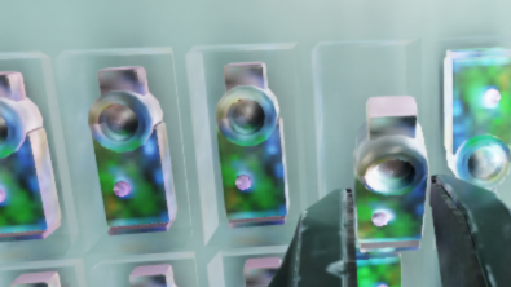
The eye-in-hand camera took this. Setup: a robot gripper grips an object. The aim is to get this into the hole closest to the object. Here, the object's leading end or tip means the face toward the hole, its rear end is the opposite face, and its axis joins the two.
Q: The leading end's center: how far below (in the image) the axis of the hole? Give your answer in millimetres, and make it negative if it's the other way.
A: 2
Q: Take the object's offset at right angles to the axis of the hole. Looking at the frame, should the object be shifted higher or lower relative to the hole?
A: Higher
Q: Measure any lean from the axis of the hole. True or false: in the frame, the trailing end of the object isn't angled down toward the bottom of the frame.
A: False
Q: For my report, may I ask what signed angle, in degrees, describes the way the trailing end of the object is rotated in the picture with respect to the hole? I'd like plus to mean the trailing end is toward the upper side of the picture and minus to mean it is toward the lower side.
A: -31°
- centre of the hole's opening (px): (369, 141)
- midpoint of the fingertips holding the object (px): (388, 188)
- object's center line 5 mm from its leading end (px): (390, 183)
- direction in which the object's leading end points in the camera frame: [-0.04, -0.70, 0.71]
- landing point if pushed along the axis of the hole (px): (381, 150)
